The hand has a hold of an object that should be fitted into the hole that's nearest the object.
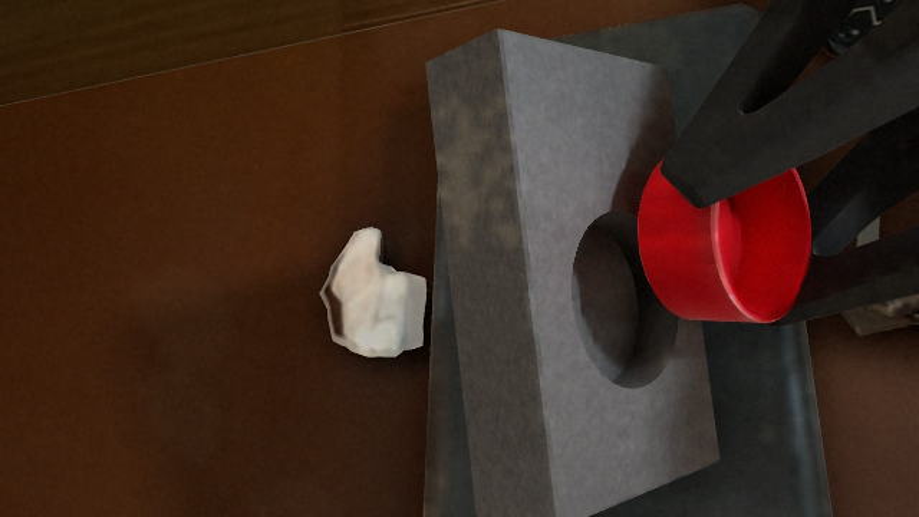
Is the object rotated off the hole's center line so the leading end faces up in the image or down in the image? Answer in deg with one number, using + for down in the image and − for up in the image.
-4
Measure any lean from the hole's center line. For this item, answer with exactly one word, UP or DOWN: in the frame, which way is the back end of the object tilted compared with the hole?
DOWN
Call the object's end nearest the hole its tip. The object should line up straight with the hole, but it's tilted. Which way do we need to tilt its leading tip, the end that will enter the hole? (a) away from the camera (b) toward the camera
b
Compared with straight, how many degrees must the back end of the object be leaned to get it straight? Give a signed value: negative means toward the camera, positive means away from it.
+4°
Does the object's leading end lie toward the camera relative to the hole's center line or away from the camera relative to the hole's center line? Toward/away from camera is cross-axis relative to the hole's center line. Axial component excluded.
Away
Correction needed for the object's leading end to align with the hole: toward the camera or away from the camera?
Toward
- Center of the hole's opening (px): (629, 298)
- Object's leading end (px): (687, 235)
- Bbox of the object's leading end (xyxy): [633, 151, 733, 319]
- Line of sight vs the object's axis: 55°
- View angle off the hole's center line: 55°
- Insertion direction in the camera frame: [-0.67, 0.13, 0.73]
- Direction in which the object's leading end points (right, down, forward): [-0.63, 0.05, 0.78]
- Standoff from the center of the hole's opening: 6 mm
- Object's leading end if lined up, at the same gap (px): (659, 295)
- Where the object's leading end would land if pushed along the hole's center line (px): (657, 240)
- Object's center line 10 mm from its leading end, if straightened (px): (738, 227)
